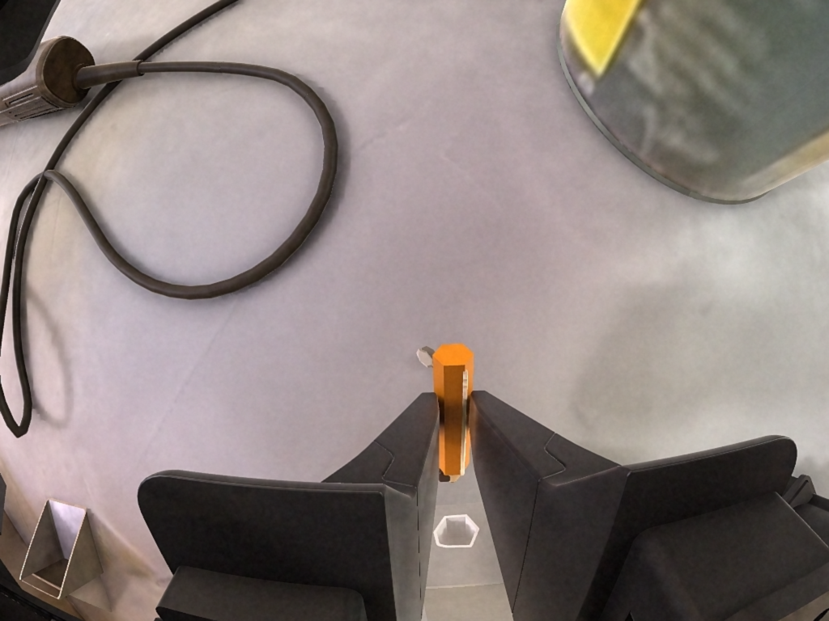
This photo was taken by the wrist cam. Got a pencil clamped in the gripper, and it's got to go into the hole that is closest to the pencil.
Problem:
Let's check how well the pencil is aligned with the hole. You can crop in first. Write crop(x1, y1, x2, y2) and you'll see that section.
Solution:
crop(340, 380, 560, 600)
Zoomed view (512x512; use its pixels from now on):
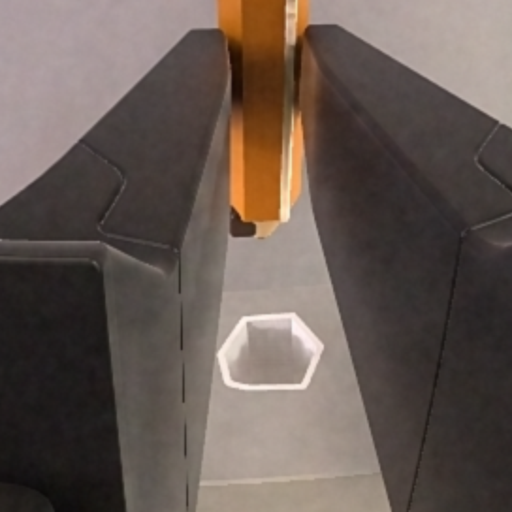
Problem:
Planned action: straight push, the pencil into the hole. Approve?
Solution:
Not yet. Swing the pencil's rear end 3 deg left and 7 deg away from the camera, pivoting on its leading end. Move the pencil 8.7 mm toward the camera. Then push it straight in.
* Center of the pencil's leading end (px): (261, 239)
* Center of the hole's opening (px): (270, 353)
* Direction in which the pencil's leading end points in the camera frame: [0.05, 0.86, 0.51]
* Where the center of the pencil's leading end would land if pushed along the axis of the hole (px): (266, 307)
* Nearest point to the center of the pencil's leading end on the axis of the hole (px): (265, 285)
